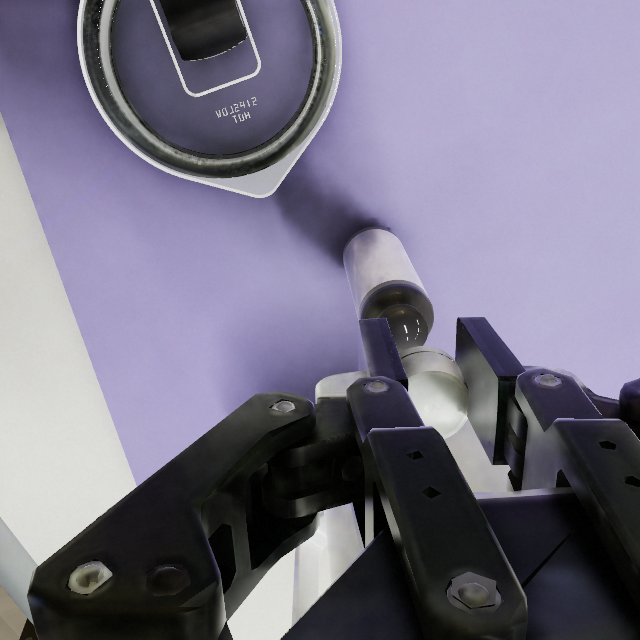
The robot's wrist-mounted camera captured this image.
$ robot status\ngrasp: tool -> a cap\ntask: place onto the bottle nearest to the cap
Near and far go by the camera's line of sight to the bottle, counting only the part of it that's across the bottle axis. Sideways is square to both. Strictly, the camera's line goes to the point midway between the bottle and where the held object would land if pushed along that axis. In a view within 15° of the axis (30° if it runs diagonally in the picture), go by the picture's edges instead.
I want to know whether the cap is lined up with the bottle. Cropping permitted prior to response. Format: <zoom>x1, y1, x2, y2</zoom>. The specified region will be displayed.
<zoom>280, 300, 490, 510</zoom>
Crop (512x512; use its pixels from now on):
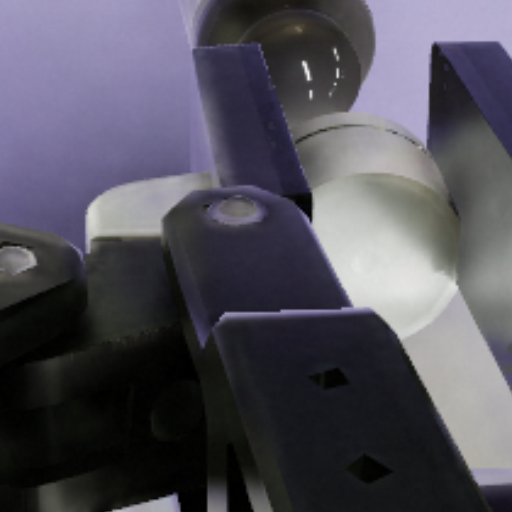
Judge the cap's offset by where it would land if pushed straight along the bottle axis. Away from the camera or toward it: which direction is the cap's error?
Toward the camera.
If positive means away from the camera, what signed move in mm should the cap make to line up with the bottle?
+1.7 mm
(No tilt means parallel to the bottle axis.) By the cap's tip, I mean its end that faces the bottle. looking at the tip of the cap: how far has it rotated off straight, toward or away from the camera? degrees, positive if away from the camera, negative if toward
+4°
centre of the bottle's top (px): (298,82)
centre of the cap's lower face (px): (341,199)
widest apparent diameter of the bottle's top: 129 px
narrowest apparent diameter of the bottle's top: 110 px
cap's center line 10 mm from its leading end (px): (359,246)
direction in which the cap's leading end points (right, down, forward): [-0.04, -0.40, 0.92]
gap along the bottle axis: 30.2 mm
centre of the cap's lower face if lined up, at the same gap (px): (346,212)
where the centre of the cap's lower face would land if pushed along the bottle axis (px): (294,71)
